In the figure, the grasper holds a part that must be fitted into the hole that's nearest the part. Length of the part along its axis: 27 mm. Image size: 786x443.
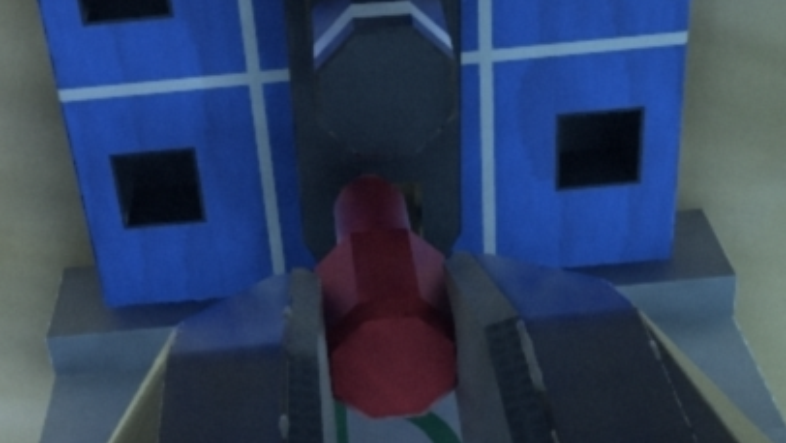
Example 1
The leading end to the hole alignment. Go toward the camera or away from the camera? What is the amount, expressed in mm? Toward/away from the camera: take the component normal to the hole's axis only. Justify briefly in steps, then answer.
Leading end at (367, 193), hole at (381, 220)
Gap along the axis ≈ 1.2 mm
Pushed straight in, it lands at (366, 187)
Its miss has a component of 34.3 px toward the camera
Scale that way ≈ 9.39 px/mm
Offset = 34.3 / 9.39 = 3.7 mm
=> Away, 3.7 mm

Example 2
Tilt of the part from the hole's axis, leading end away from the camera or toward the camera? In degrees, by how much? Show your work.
If it were straight, the part would be seen about 29° from end-on
It's seen about 29° from end-on
Its rear end leans 29 - 29 = 0°
=> 0°
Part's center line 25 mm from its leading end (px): (391, 353)
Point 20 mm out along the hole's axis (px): (395, 345)
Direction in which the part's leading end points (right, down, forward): [-0.03, -0.57, 0.82]
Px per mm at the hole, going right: 10.7
